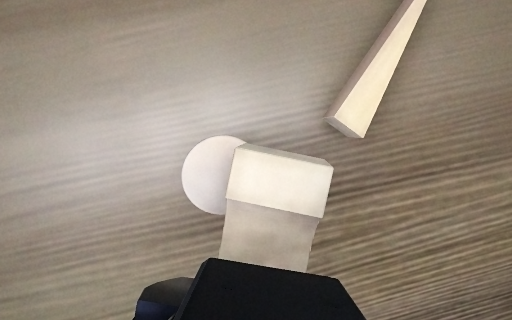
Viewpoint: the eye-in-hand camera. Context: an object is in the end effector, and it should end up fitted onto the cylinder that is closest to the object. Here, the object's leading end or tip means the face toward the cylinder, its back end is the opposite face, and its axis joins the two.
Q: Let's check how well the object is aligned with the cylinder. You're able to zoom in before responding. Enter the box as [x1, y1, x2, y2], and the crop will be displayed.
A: [120, 60, 380, 320]
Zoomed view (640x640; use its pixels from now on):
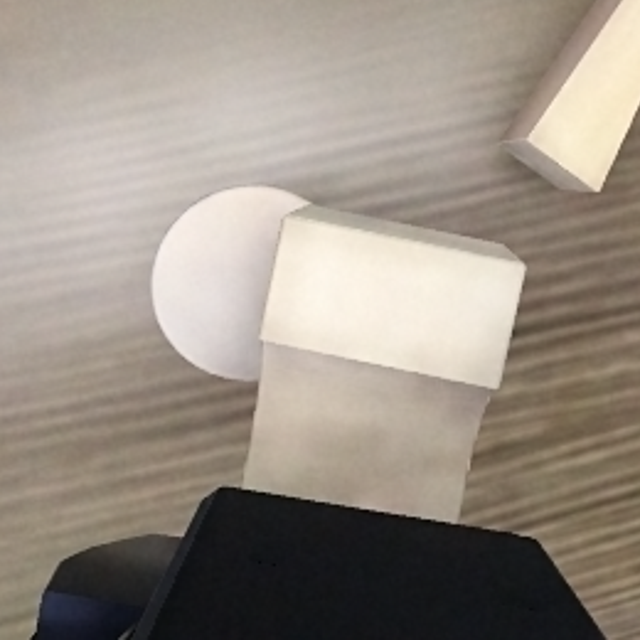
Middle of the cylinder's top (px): [251, 284]
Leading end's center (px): [361, 432]
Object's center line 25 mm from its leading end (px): [353, 484]
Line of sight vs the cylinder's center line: 6.0°

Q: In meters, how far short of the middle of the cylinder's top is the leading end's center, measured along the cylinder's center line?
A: Unclear from nearly end-on: probably 0.000 to 0.008 m. A look from the side would settle it.
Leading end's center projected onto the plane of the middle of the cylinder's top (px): [358, 423]

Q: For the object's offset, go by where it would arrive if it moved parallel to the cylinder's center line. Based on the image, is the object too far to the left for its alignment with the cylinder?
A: No

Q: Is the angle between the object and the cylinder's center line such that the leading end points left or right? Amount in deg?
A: Right, 7.5°

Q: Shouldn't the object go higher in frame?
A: Yes
